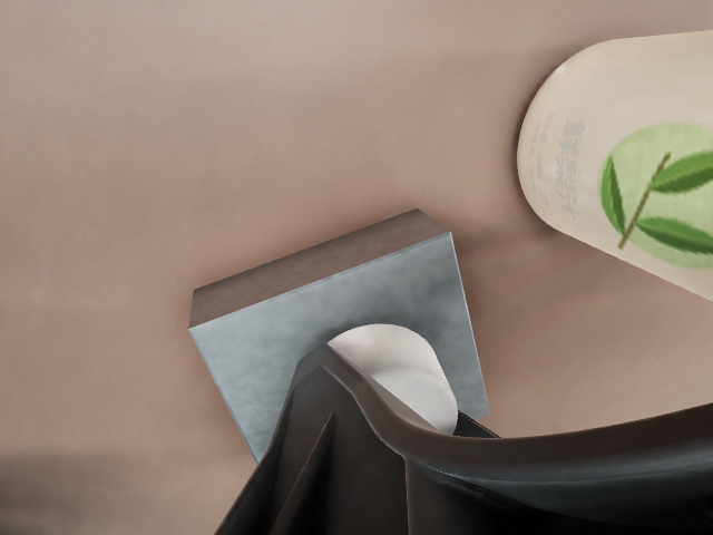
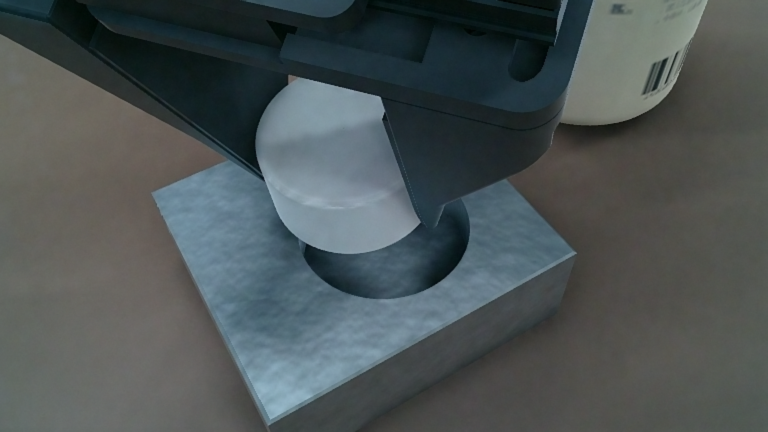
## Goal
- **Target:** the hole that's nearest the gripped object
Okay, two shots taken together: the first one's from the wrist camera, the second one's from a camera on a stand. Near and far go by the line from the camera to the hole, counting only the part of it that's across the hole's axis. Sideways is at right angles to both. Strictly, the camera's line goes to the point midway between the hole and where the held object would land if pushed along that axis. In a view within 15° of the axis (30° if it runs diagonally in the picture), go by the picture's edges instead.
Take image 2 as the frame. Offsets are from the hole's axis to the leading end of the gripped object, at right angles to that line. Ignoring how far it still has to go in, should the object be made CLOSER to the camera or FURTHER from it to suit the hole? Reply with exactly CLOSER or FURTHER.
CLOSER
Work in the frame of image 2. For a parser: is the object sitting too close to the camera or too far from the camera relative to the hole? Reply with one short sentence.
It is too far from the camera.
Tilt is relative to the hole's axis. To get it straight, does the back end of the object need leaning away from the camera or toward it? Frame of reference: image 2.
Away from the camera
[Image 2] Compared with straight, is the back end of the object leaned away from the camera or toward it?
Toward the camera
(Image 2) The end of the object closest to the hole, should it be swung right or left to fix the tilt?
It should be swung left.
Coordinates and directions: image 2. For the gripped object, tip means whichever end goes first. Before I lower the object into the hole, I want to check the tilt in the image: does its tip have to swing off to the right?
No
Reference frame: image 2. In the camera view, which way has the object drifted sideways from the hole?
To the left
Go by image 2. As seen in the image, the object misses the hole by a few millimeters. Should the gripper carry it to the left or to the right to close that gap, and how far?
To the right, 6.0 mm
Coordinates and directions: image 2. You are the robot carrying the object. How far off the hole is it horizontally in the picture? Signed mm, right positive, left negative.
-6.0 mm
